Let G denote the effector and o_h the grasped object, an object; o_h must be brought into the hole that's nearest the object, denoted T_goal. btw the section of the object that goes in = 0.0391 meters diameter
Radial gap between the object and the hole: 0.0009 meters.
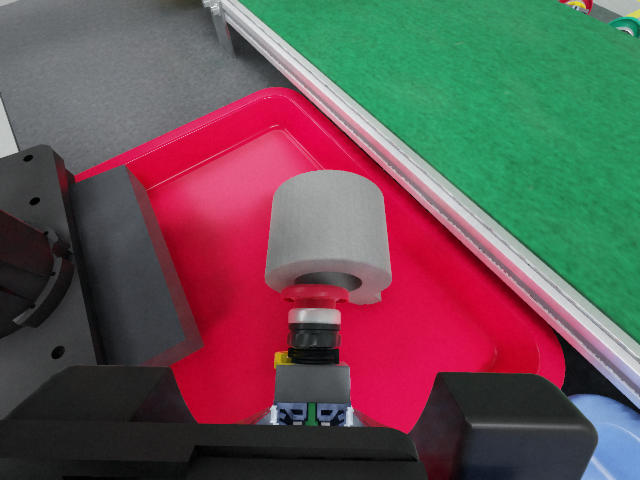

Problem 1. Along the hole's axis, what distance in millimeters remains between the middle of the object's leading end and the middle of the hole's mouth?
3.4 mm
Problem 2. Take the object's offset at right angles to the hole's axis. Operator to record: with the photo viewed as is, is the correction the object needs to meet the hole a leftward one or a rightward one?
Rightward
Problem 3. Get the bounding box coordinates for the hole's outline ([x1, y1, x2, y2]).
[293, 271, 362, 294]
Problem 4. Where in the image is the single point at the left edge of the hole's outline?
(293, 283)
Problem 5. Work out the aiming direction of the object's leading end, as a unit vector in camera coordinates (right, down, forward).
[0.02, -0.95, 0.31]
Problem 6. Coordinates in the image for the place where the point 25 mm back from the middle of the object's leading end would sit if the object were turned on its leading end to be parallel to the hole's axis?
(314, 331)
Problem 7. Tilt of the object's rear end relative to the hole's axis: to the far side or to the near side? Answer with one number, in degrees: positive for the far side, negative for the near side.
9
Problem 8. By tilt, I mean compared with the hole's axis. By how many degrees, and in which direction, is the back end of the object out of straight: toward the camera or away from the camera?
9°, away from the camera
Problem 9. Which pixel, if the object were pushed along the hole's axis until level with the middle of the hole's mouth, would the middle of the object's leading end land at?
(315, 281)
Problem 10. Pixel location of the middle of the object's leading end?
(315, 286)
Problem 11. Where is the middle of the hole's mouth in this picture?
(327, 283)
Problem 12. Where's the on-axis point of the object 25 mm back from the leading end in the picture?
(314, 332)
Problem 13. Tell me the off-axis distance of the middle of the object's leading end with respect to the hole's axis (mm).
8.9 mm
